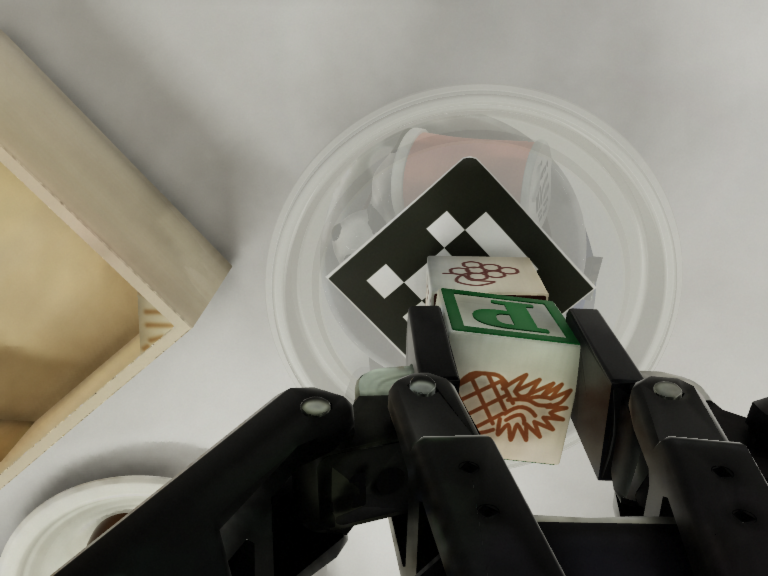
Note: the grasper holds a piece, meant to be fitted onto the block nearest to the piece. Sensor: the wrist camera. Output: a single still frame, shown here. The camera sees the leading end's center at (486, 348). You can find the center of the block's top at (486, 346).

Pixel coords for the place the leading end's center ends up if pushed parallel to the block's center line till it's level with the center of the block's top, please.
(485, 344)
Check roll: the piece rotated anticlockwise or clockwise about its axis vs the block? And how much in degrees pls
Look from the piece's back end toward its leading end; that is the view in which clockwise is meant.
Clockwise, 7°
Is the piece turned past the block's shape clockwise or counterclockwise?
clockwise
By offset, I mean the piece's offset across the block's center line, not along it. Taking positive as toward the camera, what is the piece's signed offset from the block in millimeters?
+1 mm
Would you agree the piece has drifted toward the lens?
Yes
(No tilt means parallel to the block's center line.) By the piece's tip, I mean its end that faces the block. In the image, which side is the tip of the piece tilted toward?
Left
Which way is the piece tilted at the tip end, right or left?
Left
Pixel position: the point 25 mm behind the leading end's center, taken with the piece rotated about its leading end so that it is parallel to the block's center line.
(499, 396)
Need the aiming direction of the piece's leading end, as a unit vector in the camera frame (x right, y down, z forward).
[-0.01, -0.31, 0.95]
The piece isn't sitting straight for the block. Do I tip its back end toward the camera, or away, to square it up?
Away
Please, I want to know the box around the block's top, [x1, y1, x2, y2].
[427, 291, 550, 398]
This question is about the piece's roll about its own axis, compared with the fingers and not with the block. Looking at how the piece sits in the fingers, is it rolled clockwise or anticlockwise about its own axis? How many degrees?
Clockwise, 6°
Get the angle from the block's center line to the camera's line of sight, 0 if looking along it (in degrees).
26°
